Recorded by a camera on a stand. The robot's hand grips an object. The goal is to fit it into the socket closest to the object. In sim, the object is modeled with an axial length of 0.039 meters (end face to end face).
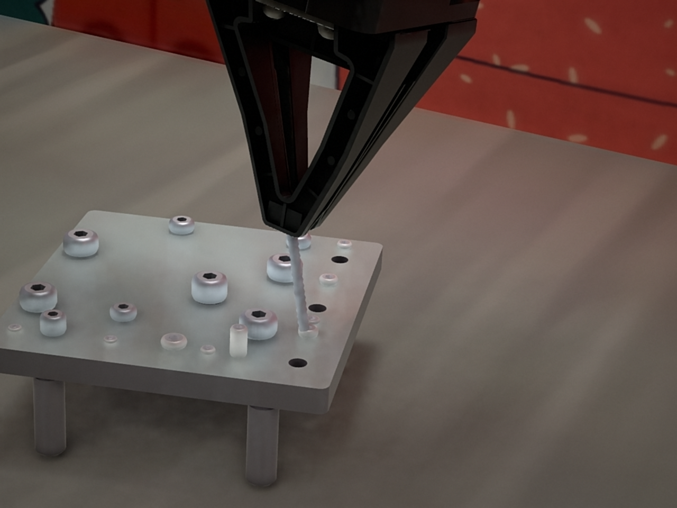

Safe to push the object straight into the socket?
No. Tilt the object's top 10° right and 16° to the near side, pivoting on its lower end. Shift the object 2 mm left and 1 mm to the far side. Then guide it straight in.
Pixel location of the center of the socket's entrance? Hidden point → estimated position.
[297, 362]
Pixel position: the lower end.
[304, 330]
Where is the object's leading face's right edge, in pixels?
[309, 329]
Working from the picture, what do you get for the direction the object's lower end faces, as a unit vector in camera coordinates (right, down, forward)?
[0.12, 0.98, 0.14]
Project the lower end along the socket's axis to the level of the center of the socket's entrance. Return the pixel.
[302, 365]
